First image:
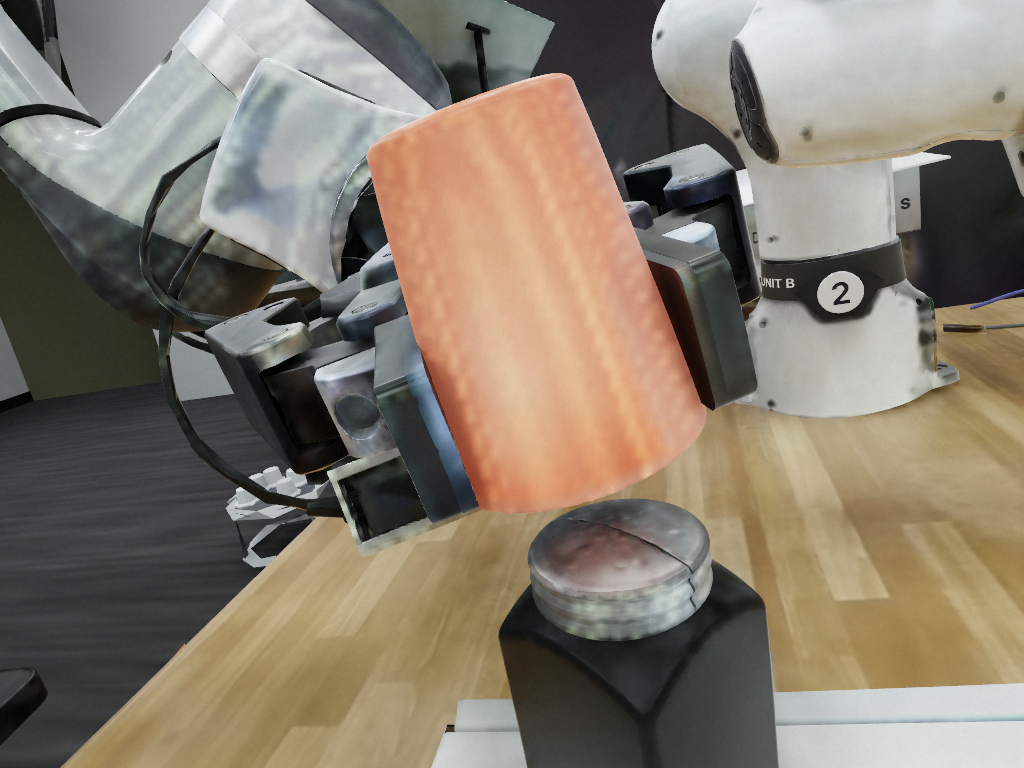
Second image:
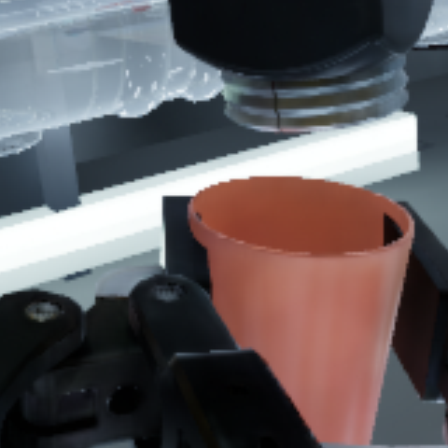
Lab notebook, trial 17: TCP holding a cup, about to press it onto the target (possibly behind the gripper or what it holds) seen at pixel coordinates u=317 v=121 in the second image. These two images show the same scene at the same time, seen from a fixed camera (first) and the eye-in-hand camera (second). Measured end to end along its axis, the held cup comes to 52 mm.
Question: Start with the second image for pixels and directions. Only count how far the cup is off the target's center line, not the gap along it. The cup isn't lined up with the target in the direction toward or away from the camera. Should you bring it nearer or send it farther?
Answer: Nearer
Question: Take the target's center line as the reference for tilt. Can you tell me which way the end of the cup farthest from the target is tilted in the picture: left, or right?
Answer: Left
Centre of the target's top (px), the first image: [611, 523]
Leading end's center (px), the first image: [578, 444]
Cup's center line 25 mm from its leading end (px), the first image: [528, 296]
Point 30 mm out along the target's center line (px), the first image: [582, 355]
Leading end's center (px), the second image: [298, 208]
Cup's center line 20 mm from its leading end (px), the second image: [293, 307]
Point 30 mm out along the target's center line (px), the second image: [332, 280]
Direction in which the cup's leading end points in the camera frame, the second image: [0.00, -0.97, -0.23]
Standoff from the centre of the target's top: 17 mm
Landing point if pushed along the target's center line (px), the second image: [289, 119]
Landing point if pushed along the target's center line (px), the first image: [595, 539]
